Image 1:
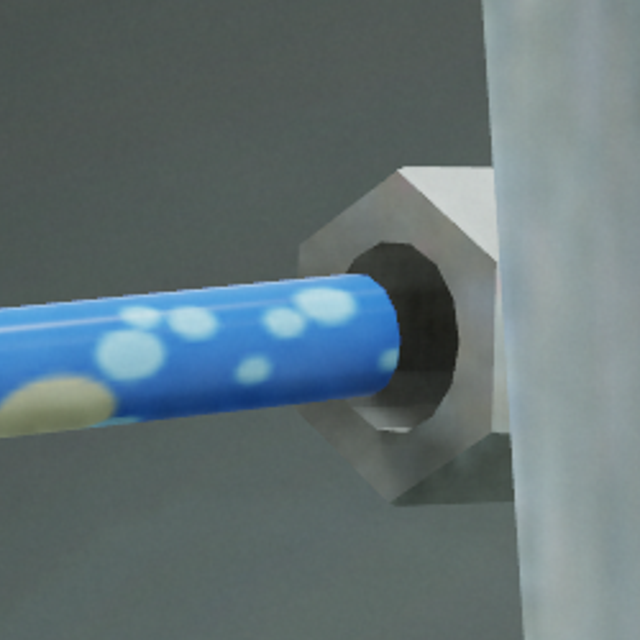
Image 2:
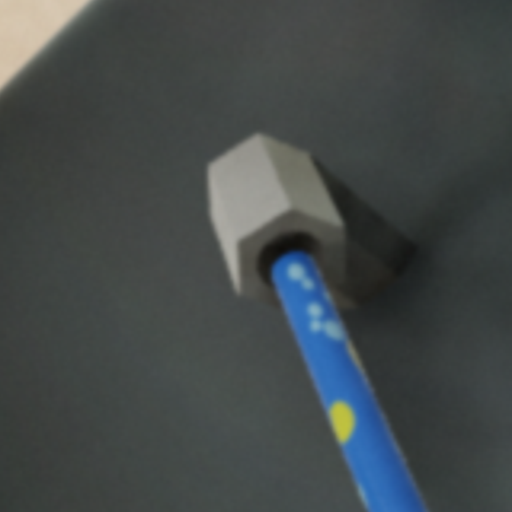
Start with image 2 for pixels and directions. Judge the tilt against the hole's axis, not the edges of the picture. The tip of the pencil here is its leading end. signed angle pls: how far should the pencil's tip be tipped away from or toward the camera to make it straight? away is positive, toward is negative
+6°
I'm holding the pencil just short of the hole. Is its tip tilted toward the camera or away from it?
Toward the camera.
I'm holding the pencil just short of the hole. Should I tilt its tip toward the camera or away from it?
Away from the camera.
